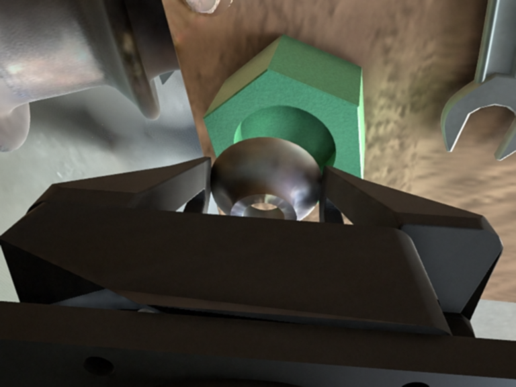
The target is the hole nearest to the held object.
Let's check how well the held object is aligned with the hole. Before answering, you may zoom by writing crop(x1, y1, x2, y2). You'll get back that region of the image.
crop(150, 60, 380, 290)
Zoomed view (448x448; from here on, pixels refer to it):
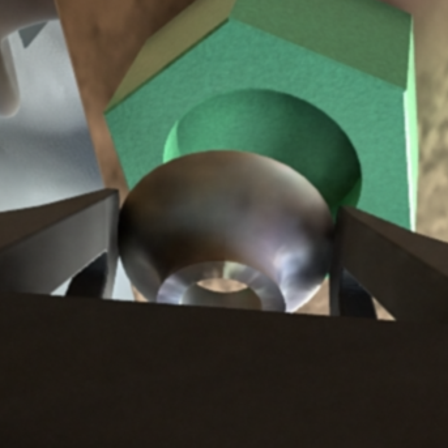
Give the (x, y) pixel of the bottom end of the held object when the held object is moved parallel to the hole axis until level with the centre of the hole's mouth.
(247, 164)
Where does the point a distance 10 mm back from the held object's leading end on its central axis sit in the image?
(223, 267)
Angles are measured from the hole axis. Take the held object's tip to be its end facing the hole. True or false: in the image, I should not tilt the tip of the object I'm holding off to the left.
True
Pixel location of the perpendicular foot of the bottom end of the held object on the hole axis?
(240, 246)
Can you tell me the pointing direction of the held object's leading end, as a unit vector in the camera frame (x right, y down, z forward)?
[0.06, -0.69, 0.72]
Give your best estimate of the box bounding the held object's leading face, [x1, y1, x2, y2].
[120, 145, 333, 305]
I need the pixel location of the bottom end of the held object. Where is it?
(225, 232)
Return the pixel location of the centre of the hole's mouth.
(260, 177)
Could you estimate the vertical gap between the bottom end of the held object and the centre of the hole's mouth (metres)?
0.024
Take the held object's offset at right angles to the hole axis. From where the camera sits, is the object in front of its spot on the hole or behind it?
in front
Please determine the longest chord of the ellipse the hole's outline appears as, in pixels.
201
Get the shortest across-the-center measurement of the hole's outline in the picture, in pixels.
161
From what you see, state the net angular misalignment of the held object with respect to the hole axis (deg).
9
